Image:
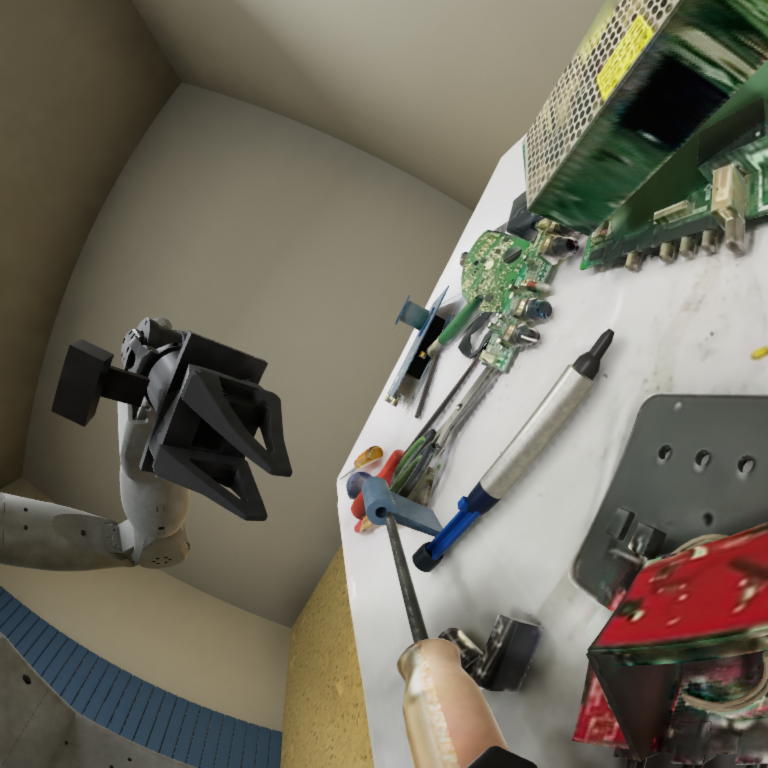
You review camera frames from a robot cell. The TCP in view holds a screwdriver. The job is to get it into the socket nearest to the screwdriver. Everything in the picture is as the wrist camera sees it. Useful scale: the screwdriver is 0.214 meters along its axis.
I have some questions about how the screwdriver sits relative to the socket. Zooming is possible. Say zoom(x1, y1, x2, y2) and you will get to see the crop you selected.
zoom(320, 460, 420, 560)
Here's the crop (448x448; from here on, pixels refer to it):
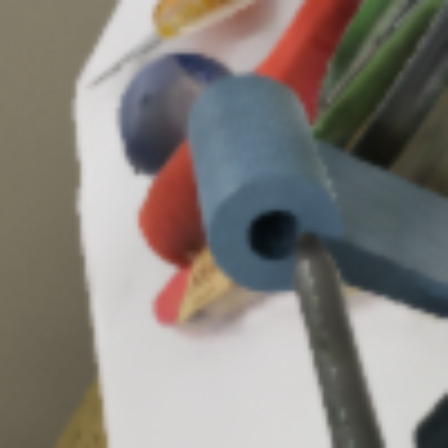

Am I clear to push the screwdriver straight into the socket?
Not yet. Shift the screwdriver 4.1 mm left and 1.9 mm to the near side. Then push it straight in.

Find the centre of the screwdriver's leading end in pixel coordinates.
(306, 240)

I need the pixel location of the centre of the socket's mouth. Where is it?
(276, 235)

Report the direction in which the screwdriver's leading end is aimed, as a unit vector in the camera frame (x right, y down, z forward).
[-0.11, -0.12, 0.99]

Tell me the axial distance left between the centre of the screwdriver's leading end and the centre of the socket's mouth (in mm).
0.4

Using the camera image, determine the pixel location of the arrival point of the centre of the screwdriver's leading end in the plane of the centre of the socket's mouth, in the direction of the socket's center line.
(306, 239)

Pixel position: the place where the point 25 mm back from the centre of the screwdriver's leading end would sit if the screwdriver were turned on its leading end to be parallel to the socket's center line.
(332, 324)

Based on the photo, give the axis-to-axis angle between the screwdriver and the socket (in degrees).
1
